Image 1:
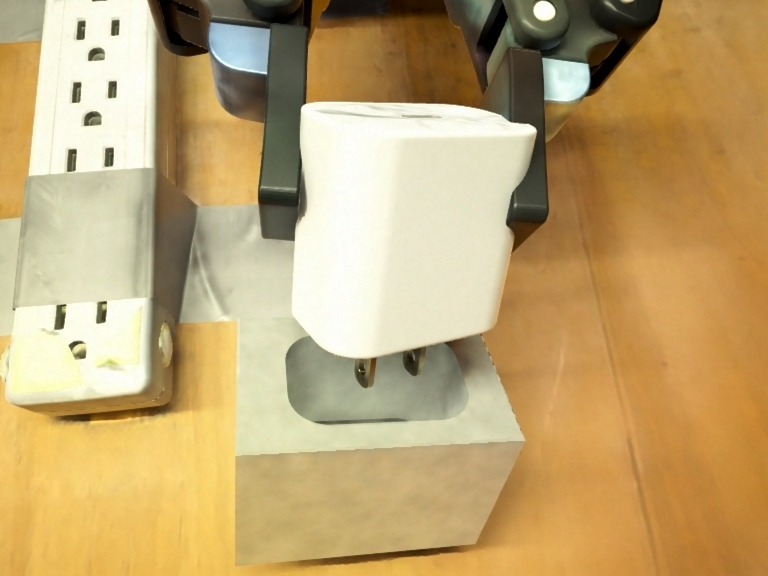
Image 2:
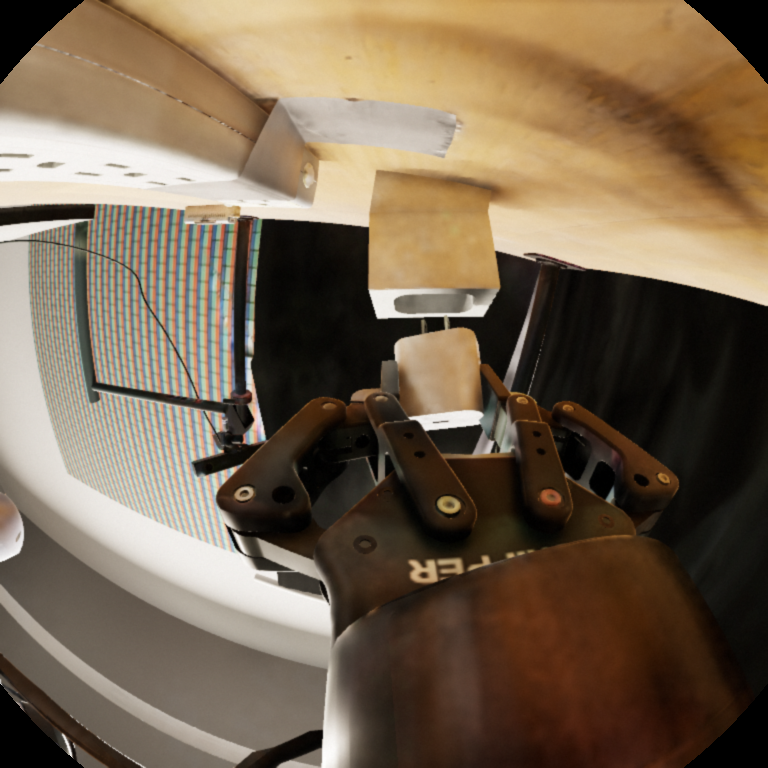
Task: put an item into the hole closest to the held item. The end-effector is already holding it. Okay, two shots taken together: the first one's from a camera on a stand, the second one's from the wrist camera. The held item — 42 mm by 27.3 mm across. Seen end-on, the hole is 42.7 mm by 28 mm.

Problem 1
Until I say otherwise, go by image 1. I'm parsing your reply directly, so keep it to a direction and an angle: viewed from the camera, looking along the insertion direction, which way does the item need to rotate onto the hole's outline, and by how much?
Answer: clockwise 19.0°
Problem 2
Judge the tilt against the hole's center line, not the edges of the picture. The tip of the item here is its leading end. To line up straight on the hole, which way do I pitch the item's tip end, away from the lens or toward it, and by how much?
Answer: Away from the lens, 12.9°
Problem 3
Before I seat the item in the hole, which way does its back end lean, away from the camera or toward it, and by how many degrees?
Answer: Away from the camera, by 12.9 degrees.
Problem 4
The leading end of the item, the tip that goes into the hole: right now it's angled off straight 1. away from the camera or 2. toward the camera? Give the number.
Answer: 2
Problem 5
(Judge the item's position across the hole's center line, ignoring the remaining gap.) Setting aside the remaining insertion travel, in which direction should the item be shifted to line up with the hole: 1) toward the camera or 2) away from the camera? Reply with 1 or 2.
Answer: 2
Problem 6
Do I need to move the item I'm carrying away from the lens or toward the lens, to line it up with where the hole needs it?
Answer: I need to move it away from the lens.
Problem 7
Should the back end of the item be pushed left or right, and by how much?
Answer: Right, 4.6°
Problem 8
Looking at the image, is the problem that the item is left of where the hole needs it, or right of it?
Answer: It's right of it.
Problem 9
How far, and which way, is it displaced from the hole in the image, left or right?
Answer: 2.6 mm right
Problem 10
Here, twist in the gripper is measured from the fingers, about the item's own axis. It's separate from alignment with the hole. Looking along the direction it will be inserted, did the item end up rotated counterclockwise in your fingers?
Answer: Yes
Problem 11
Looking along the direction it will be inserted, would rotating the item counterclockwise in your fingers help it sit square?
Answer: No
